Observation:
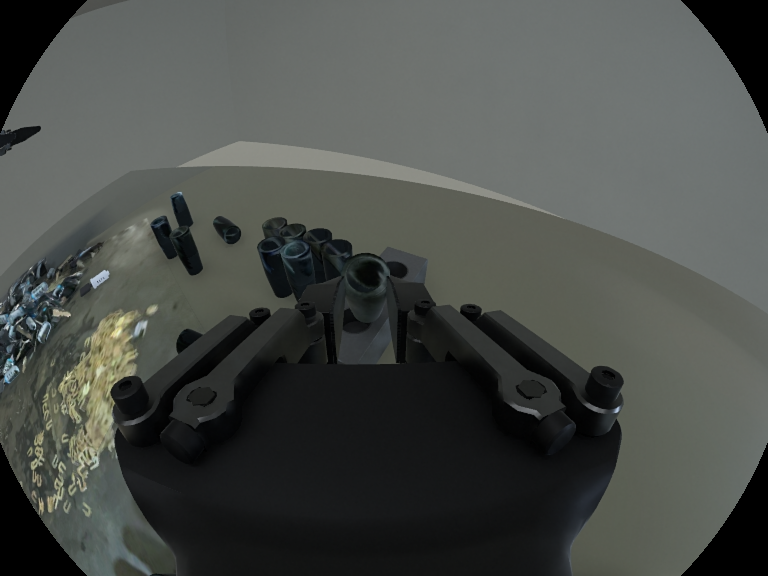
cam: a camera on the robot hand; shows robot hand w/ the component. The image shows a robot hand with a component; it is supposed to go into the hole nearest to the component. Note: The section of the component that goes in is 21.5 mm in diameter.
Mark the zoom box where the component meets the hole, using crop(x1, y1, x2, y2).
crop(300, 220, 460, 380)
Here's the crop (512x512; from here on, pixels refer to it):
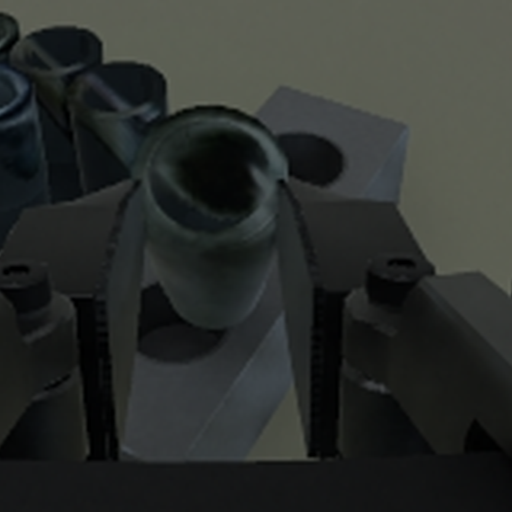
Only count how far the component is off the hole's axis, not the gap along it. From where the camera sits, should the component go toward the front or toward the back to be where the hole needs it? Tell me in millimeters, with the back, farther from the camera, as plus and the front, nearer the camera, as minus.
-2 mm
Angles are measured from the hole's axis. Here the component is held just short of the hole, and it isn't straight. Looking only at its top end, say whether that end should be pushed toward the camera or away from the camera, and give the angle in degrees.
Away from the camera, 24°
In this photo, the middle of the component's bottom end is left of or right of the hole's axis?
right
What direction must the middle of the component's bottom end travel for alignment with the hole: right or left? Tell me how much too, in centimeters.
left, 0.8 cm
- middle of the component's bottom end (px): (214, 284)
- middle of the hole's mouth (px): (174, 319)
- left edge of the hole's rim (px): (120, 322)
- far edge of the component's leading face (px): (210, 241)
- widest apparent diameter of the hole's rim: 108 px
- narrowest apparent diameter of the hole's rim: 82 px
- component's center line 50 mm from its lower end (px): (209, 179)
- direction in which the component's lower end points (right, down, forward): [-0.04, 0.39, 0.92]
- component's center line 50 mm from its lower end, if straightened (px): (206, 79)
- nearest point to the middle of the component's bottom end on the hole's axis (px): (172, 295)
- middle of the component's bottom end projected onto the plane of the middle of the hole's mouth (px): (215, 308)
